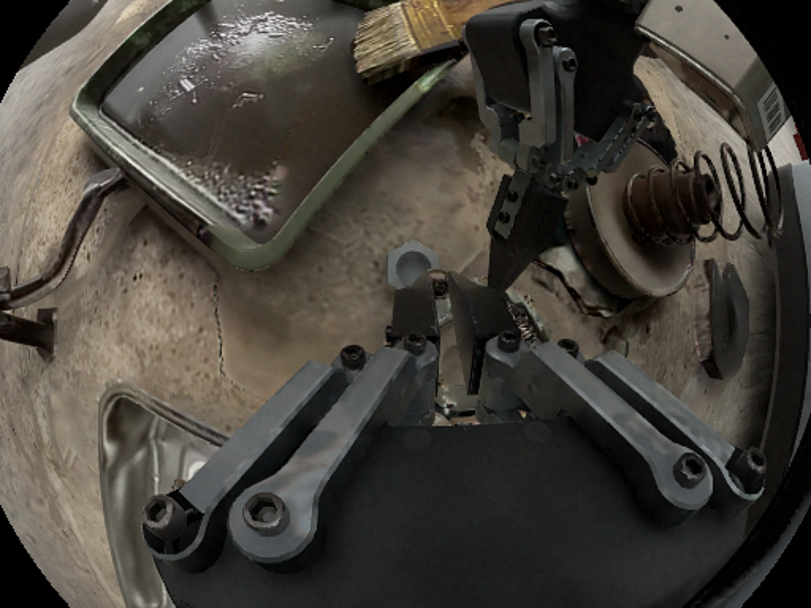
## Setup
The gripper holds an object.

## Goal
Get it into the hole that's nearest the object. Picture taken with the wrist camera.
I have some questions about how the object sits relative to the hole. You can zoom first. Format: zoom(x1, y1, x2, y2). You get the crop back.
zoom(360, 210, 520, 370)
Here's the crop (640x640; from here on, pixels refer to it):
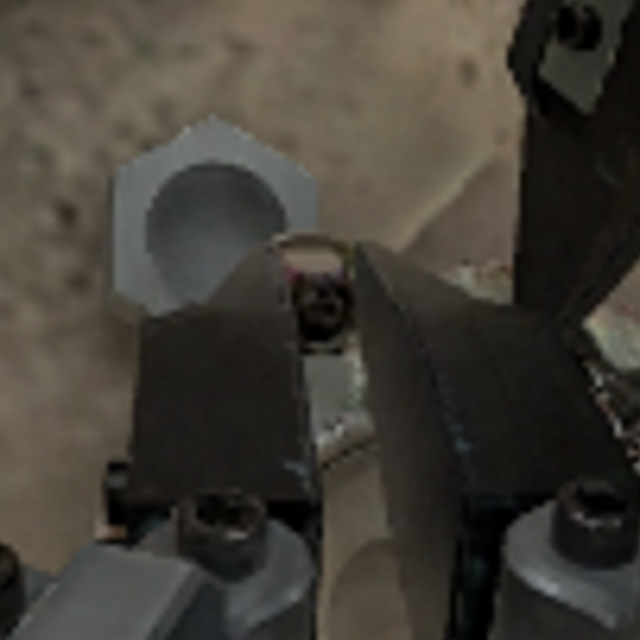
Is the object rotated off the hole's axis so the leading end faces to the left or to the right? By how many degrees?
right, 2.4°
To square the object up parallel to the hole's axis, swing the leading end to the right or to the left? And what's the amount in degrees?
left, 2.4°
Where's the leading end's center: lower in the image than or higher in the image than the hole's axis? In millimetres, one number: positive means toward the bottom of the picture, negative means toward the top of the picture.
10.6
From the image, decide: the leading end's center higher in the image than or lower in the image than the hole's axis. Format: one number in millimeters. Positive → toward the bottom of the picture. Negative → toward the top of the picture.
10.6
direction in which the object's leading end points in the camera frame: [-0.06, -0.35, 0.94]
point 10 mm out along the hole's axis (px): [228, 217]
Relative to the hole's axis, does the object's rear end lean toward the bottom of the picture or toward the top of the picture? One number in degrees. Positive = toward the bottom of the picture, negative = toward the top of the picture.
23.9
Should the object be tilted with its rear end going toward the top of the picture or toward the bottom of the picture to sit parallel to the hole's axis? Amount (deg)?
up, 23.9°
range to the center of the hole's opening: 16.2 cm
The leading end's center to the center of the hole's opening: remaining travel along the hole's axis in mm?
Unclear from nearly end-on: probably 19 to 36 mm. A side view would settle it.
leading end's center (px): [304, 291]
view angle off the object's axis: 19.0°
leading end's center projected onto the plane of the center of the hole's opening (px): [267, 313]
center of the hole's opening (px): [217, 231]
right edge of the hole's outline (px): [288, 233]
